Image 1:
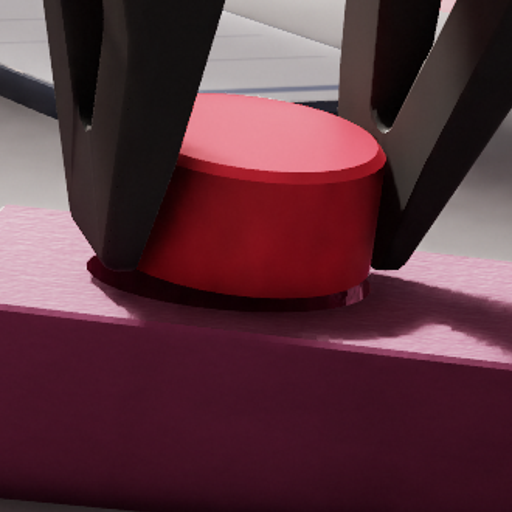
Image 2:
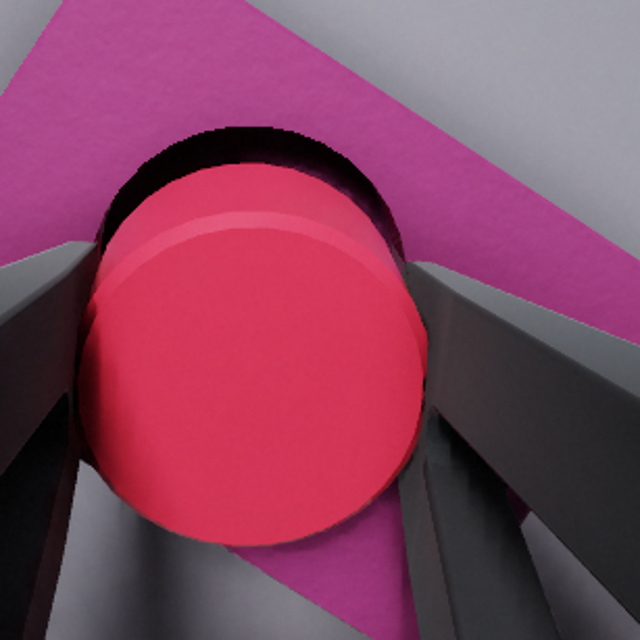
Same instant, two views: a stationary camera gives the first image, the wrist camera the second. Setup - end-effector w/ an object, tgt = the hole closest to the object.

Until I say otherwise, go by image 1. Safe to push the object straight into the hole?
Not yet. Swing the object's rear end 3° left and 5° away from the camera, pivoting on its leading end. Move the object 1.7 mm away from the camera. Then push it straight in.
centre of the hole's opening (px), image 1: x=229, y=275
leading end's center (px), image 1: x=236, y=251
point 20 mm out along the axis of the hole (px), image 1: x=243, y=100
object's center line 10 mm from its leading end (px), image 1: x=247, y=166
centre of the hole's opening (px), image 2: x=248, y=283
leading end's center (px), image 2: x=247, y=312
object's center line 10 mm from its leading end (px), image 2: x=249, y=365
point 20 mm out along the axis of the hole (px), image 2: x=254, y=367
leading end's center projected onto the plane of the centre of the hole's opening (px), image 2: x=246, y=300
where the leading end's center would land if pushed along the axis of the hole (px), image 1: x=233, y=279
